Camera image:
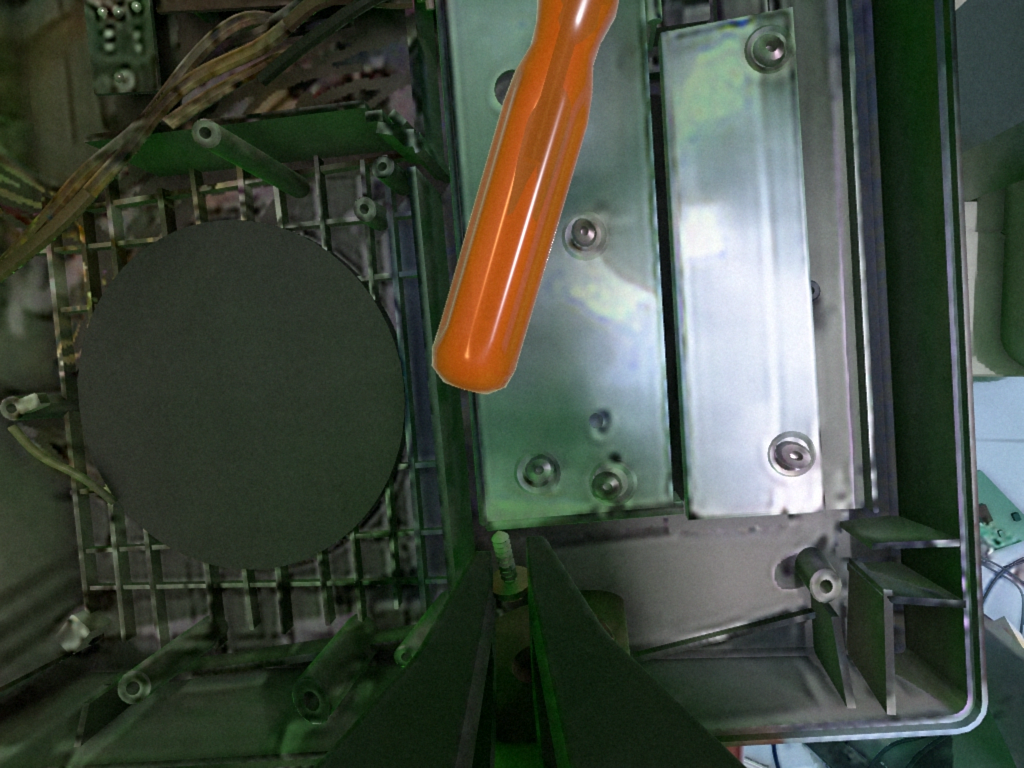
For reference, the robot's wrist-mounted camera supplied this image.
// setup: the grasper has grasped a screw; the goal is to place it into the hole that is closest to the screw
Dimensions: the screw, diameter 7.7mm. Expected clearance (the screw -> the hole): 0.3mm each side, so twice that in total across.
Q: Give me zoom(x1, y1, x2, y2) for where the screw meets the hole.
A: zoom(380, 488, 660, 768)
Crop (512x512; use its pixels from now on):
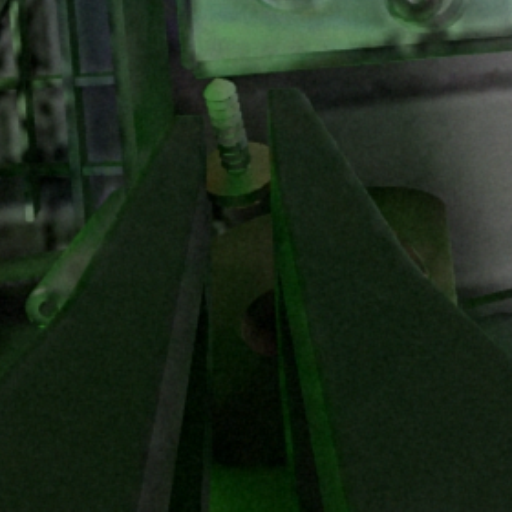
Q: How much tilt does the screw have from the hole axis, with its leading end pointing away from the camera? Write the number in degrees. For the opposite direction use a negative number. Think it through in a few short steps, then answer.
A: If it were straight, the screw would be seen about 51° from end-on
It's seen about 51° from end-on
Its rear end leans 51 - 51 = 0°
Answer: 0
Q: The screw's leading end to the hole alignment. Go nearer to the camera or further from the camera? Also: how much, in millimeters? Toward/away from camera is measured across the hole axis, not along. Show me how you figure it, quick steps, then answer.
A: Leading end at (243, 189), hole at (282, 319)
Gap along the axis ≈ 13.1 mm
Pushed straight in, it lands at (278, 288)
Its miss has a component of 30.4 px further from the camera
Scale that way ≈ 7.64 px/mm
Offset = 30.4 / 7.64 = 4.0 mm
Answer: 4.0 mm nearer
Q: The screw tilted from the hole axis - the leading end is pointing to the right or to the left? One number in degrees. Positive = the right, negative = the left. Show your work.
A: Leading end at (243, 189)
10 mm back along its center line: (222, 104)
If it were straight, that would be at (213, 108)
The difference has a component of 9.9 px to the right
At about 10.76 px/mm, that's 9.9 / 10.76 = 0.9 mm
Its rear end leans asin(0.9 / 10) = 5° that way, so its leading end points to the left
Answer: -5
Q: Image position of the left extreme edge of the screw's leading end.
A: (204, 201)
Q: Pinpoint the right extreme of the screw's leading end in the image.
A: (281, 177)
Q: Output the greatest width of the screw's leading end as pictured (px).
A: 80
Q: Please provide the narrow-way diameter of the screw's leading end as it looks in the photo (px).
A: 52
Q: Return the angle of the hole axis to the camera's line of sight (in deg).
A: 45
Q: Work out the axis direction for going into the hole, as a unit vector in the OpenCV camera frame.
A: [0.27, 0.88, 0.38]
